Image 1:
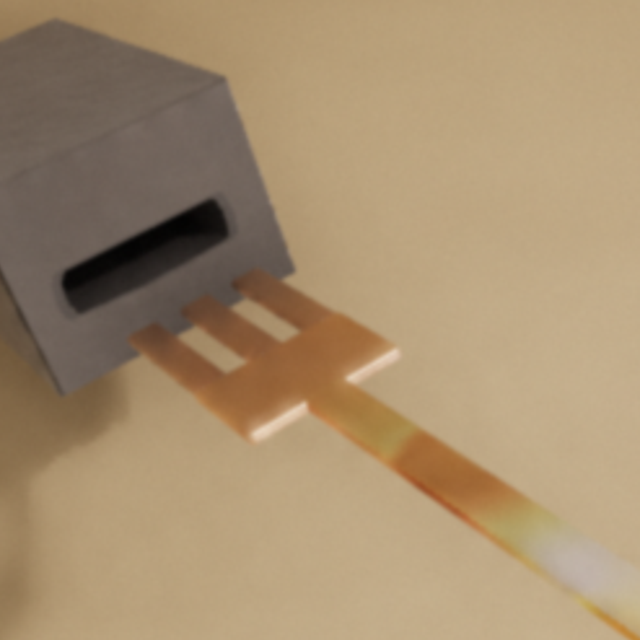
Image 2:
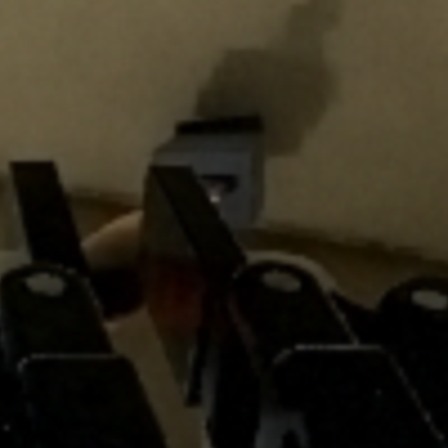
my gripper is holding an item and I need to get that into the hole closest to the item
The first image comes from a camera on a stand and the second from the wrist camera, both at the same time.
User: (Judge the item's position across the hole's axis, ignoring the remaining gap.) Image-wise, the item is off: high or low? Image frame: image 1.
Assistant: Low
